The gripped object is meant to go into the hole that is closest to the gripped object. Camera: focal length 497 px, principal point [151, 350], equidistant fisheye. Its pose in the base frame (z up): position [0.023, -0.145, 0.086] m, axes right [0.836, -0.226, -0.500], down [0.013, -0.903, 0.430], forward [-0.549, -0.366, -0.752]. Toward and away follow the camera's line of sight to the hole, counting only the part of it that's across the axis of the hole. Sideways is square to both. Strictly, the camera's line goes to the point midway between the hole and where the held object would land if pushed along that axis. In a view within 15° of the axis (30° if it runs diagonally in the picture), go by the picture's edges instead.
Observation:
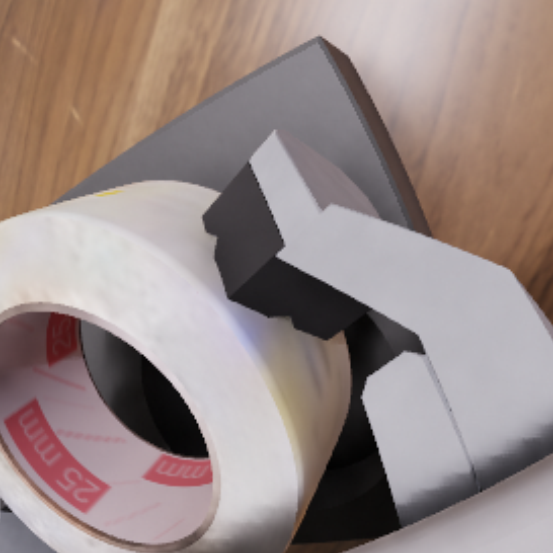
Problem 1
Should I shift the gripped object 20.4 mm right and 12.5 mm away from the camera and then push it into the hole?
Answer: Yes. It's already straight, so go ahead.

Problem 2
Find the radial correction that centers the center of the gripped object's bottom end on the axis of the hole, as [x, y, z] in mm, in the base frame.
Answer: [6.5, -23.1, 0.0]

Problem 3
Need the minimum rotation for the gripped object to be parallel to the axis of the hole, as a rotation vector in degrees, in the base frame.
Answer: [1, 1, 0]

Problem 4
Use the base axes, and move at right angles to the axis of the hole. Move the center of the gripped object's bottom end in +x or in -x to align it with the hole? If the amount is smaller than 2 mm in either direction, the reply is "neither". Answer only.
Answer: +x
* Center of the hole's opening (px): [262, 403]
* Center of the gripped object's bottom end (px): [171, 361]
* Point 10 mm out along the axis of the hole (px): [247, 426]
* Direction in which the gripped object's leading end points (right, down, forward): [0.52, -0.41, 0.75]
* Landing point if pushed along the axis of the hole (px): [221, 314]
